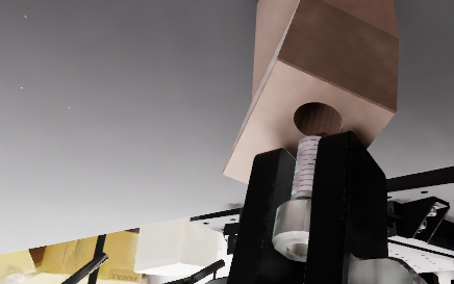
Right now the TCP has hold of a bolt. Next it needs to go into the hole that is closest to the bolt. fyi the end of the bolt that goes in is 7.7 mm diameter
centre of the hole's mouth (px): (318, 121)
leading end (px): (315, 146)
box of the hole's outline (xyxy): [293, 102, 343, 139]
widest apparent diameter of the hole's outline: 50 px
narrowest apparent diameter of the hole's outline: 36 px
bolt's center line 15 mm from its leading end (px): (308, 204)
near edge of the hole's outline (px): (322, 102)
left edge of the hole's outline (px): (293, 115)
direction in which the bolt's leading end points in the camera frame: [0.07, -0.75, 0.66]
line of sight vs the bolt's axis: 54°
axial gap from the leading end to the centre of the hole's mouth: 0.0010 m
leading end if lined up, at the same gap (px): (317, 124)
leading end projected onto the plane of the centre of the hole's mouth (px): (316, 142)

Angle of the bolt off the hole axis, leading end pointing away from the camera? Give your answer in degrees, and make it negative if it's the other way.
-7

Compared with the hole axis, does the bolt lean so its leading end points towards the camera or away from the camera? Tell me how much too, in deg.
7° towards

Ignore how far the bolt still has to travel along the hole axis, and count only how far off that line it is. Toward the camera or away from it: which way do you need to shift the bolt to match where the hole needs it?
Toward

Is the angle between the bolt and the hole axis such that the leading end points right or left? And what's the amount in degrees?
5° left

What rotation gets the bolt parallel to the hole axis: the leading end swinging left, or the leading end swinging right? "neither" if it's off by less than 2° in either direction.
right
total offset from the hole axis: 0.0068 m
